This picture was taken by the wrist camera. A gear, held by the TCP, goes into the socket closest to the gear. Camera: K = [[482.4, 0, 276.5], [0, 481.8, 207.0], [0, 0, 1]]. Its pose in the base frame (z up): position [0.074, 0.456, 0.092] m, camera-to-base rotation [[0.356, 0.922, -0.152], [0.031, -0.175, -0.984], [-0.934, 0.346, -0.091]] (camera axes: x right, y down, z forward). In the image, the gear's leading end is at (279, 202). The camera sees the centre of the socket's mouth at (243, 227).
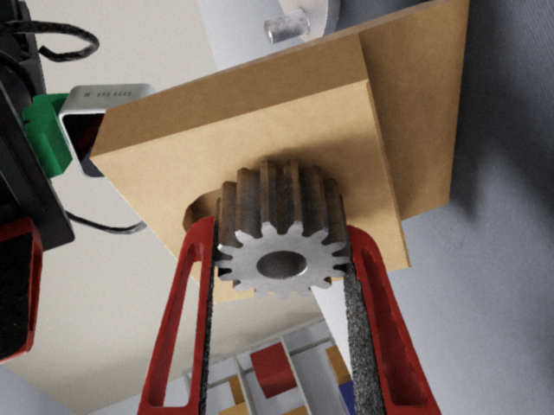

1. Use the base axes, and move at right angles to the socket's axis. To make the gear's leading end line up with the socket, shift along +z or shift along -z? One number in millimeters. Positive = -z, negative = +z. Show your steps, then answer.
Move right ≈ -12.5 mm, along [0.36, 0.00, -0.93]
Move farther from the camera ≈ 16.5 mm, along [0.48, -0.86, 0.19]
z: -12.5 × -0.93 + 16.5 × 0.19 = 14.8 mm
Answer: -14.8

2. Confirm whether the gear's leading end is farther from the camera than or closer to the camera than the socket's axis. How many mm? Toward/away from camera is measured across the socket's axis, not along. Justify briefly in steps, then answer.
Leading end at (279, 202), socket at (243, 227)
Gap along the axis ≈ 2.4 mm
Pushed straight in, it lands at (279, 197)
Its miss has a component of 30.3 px closer to the camera
Scale that way ≈ 1.83 px/mm
Offset = 30.3 / 1.83 = 16.6 mm
Answer: Closer, 16.6 mm

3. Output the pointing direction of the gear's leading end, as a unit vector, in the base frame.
[-0.81, -0.51, -0.29]

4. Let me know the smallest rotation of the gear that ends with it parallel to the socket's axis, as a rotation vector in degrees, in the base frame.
[0, -1, 1]

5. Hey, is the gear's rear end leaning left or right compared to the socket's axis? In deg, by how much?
Right, 1°
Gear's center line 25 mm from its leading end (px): (282, 264)
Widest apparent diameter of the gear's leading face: 124 px
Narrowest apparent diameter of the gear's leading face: 82 px
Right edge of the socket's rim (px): (303, 227)
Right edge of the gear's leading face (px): (341, 202)
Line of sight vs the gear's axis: 49°
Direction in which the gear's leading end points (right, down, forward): [-0.03, -0.76, 0.65]
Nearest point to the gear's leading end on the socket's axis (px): (243, 232)
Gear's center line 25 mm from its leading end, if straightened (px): (280, 264)
